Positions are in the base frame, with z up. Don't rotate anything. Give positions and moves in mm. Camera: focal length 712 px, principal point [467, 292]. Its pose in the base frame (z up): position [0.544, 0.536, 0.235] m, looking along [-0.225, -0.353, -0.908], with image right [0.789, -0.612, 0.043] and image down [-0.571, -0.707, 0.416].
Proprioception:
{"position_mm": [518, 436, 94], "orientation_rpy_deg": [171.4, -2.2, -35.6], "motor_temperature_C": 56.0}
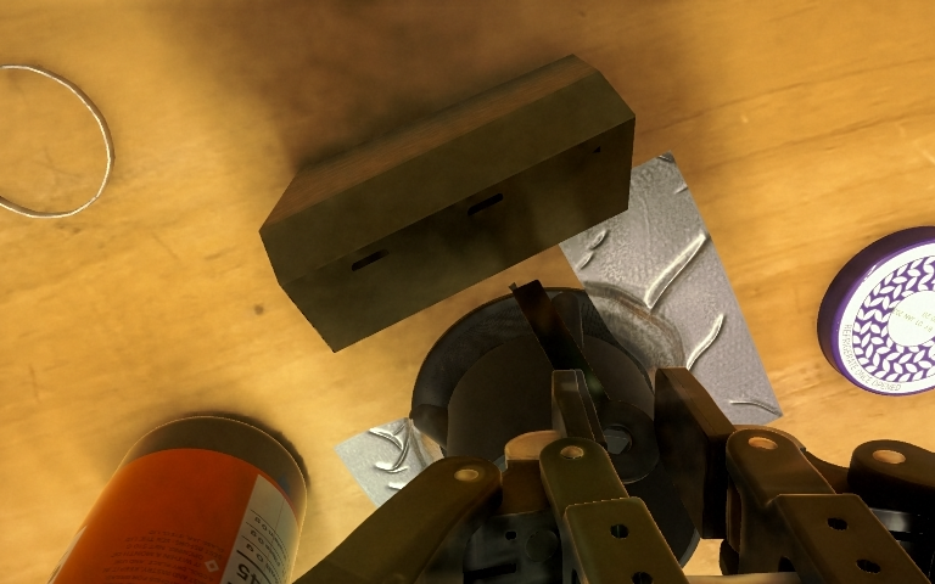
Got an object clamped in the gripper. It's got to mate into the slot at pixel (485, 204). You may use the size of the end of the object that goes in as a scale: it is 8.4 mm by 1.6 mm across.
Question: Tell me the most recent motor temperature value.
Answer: 56.0 C

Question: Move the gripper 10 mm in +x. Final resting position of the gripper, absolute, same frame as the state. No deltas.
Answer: [528, 436, 94]

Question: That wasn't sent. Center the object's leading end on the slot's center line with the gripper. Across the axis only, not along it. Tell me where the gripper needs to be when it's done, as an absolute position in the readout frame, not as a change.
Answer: [523, 450, 105]
